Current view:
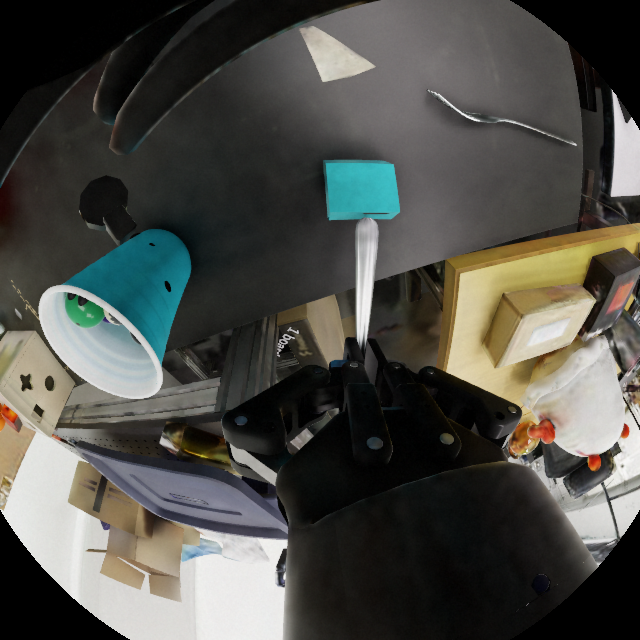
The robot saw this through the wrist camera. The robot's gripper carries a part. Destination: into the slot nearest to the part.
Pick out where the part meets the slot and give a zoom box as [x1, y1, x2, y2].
[300, 190, 410, 300]
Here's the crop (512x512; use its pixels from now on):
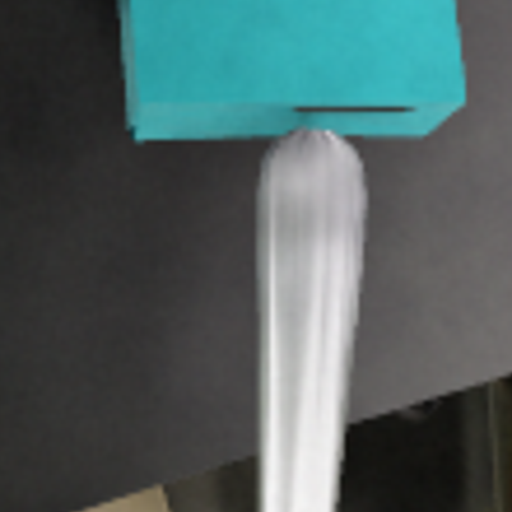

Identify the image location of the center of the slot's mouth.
(354, 110)

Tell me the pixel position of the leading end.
(313, 129)

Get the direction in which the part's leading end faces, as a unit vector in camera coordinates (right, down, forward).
[0.03, -0.99, -0.17]

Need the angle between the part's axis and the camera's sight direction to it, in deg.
76°

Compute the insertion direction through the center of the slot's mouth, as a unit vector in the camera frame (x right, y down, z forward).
[-0.07, -0.99, -0.13]

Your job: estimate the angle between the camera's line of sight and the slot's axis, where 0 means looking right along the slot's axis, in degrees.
75°

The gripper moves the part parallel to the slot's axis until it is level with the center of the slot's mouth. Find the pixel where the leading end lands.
(312, 112)

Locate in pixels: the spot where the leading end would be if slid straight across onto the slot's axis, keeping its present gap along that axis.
(356, 127)

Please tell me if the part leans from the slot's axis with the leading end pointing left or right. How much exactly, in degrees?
right, 6°

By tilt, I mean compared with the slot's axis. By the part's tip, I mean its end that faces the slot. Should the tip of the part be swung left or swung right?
It should be swung left.
